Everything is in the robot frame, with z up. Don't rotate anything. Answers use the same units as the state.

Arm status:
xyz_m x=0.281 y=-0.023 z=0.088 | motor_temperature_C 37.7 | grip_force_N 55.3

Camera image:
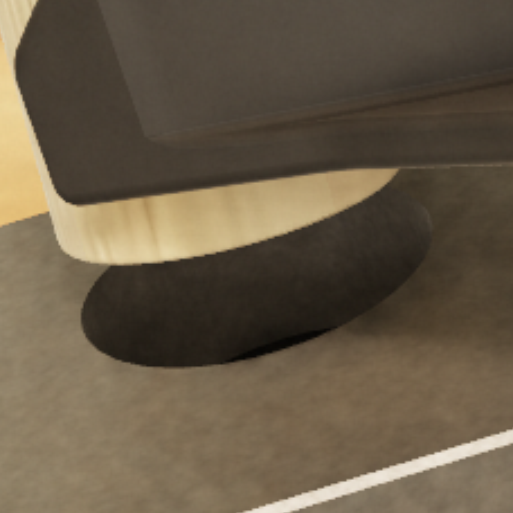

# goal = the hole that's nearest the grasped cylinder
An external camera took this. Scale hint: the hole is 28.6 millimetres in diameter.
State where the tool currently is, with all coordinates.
x=0.281 y=-0.023 z=0.088
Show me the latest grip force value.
55.3 N
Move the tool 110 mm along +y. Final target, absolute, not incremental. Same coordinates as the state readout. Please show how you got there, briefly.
Now at x=0.281 y=-0.023 z=0.088
Move by x=0.000 y=0.110 z=0.000
x: 0.281 + 0.000 = 0.281
y: -0.023 + 0.110 = 0.087
z: 0.088 + 0.000 = 0.088
So: x=0.281 y=0.087 z=0.088
